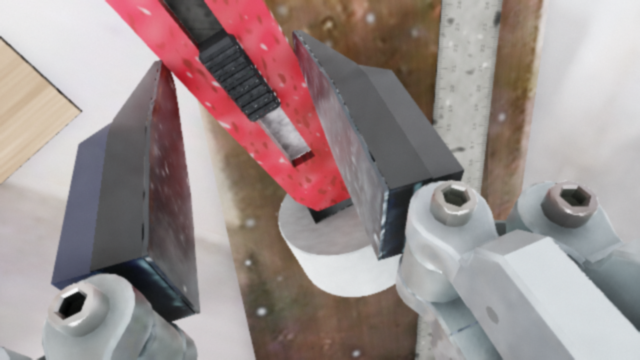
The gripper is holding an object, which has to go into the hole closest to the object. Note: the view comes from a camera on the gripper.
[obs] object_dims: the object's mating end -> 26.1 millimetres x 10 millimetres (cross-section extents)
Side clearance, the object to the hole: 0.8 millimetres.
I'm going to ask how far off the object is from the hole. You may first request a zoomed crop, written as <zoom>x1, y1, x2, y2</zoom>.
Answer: <zoom>130, 0, 470, 340</zoom>
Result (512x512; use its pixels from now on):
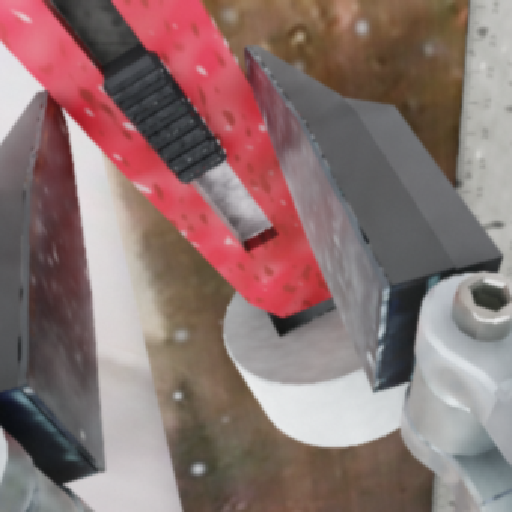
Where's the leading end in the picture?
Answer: [315, 289]
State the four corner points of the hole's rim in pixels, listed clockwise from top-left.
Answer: [266, 310], [355, 263], [375, 287], [280, 337]
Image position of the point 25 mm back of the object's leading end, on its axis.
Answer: [273, 231]
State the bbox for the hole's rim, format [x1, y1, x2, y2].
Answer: [266, 263, 375, 337]
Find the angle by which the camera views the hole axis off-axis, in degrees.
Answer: 48 degrees
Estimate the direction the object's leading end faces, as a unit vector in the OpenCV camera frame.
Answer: [0.42, 0.55, 0.73]
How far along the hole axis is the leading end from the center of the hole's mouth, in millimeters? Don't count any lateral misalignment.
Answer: 3.9 mm
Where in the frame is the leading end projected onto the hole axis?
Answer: [315, 289]
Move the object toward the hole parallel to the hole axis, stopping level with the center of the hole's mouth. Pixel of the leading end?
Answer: [319, 299]
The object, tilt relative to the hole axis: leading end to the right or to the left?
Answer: Right
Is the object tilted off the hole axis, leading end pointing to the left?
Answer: No
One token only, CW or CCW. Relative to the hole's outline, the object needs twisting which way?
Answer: CCW
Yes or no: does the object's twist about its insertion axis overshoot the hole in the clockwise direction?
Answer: Yes
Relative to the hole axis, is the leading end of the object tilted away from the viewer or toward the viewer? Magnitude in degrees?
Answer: Away, 9 degrees
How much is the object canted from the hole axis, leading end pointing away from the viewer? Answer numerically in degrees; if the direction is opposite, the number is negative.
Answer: 9
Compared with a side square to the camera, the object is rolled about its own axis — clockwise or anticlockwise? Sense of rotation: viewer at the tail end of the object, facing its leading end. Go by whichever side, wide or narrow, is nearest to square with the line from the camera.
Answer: Clockwise
